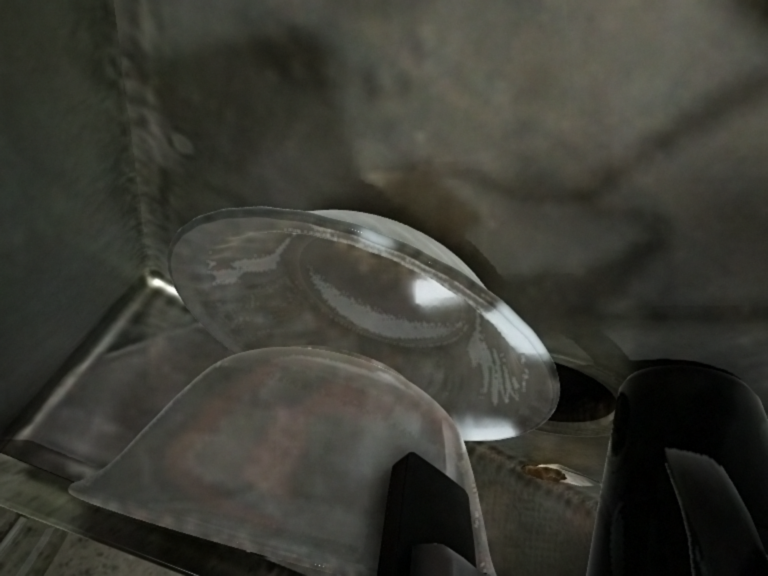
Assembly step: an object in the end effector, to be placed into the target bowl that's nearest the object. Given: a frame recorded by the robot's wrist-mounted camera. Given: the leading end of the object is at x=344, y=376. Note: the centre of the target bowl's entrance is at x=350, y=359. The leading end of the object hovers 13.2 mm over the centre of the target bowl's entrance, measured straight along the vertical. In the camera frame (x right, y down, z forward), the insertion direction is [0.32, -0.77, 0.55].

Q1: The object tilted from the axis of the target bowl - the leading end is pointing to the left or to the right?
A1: left
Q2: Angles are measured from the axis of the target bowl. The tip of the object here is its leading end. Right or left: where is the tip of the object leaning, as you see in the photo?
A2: left
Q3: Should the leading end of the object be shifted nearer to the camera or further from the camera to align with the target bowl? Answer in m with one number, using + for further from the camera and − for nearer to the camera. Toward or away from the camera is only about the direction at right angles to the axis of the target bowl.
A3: 0.0117
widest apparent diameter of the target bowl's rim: 388 px
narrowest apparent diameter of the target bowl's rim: 160 px
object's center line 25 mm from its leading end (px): x=327, y=434
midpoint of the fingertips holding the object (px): x=416, y=493
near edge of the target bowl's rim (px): x=392, y=256
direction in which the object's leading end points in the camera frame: [0.22, -0.82, 0.53]
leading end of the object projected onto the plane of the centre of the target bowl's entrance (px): x=355, y=350
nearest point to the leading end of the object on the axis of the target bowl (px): x=339, y=384
